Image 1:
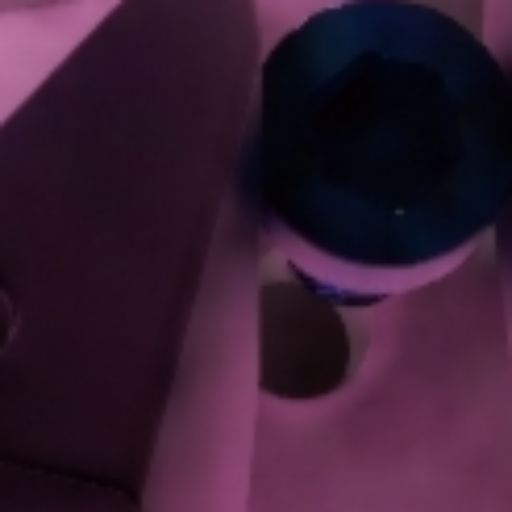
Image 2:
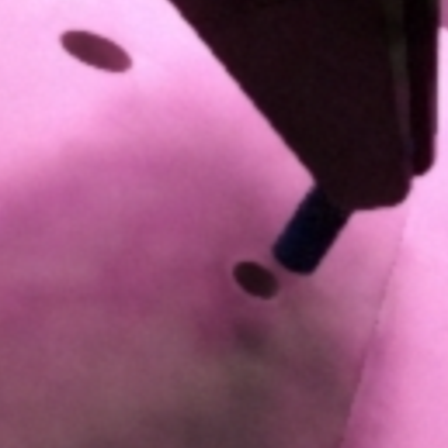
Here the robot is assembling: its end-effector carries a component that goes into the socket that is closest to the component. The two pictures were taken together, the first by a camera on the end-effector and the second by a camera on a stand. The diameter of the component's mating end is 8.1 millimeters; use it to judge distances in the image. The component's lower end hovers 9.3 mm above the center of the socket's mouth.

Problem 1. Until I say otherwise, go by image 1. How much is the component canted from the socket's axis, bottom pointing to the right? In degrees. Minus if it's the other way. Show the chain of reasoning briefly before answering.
Bottom at [350, 236]
20 mm back along its center line: [372, 164]
If it were straight, that would be at [387, 170]
The difference has a component of 14.7 px to the left
At about 20.16 px/mm, that's 14.7 / 20.16 = 0.7 mm
Its back end leans asin(0.7 / 20) = 2° that way, so its bottom points to the right
So: 2

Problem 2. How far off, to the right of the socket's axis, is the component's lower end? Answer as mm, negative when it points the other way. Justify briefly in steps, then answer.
Bottom at [350, 236], socket at [297, 323]
Gap along the axis ≈ 9.3 mm
Pushed straight in, it lands at [336, 260]
Its miss has a component of 40.8 px to the right
Scale that way ≈ 16.11 px/mm
Offset = 40.8 / 16.11 = 2.5 mm
So: 2.5

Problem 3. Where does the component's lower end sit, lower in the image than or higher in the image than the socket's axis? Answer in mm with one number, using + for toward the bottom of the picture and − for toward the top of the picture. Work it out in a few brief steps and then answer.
Bottom at [350, 236], socket at [297, 323]
Gap along the axis ≈ 9.3 mm
Pushed straight in, it lands at [336, 260]
Its miss has a component of 62.8 px toward the top of the picture
Scale that way ≈ 16.4 px/mm
Offset = 62.8 / 16.4 = 3.8 mm
So: -3.8

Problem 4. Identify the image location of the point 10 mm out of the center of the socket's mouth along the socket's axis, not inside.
[309, 301]

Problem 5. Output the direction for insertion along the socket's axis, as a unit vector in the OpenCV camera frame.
[0.01, 0.33, 0.94]

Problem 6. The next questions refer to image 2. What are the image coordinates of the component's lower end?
[293, 259]

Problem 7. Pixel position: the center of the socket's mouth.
[257, 279]

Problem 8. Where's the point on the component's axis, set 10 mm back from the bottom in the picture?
[323, 213]

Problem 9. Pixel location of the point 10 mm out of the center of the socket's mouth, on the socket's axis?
[282, 236]

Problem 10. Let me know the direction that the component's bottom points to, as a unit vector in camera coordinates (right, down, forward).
[-0.48, 0.81, 0.33]

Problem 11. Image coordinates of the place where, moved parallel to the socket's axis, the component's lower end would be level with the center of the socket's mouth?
[268, 299]

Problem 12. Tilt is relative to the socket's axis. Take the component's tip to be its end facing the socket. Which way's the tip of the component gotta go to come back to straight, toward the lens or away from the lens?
Away

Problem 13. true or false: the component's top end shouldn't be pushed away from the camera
true
